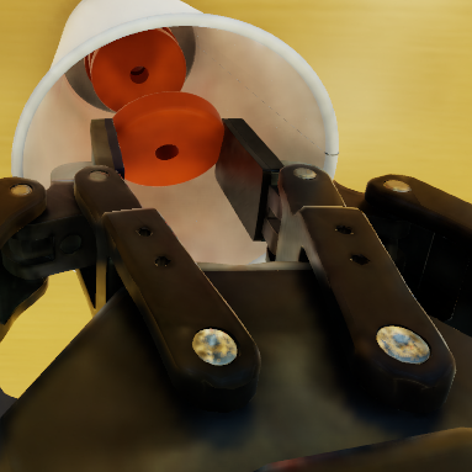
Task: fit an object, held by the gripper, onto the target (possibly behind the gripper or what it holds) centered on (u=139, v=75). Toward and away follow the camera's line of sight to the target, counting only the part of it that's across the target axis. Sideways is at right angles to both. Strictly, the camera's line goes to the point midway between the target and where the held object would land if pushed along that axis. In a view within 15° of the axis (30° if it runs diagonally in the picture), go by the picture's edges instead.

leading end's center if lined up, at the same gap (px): (158,121)
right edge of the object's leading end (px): (219,114)
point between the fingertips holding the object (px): (163,143)
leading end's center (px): (161,131)
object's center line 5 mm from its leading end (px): (164,142)
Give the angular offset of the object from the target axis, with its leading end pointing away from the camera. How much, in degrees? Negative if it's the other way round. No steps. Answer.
-18.6
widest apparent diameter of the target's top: 96 px
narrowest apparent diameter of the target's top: 86 px
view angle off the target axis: 23.3 degrees
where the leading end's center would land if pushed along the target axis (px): (142,83)
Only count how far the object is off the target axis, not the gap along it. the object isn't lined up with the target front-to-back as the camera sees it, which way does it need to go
forward, toward the camera
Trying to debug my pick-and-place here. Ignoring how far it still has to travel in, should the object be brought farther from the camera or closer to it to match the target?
Closer
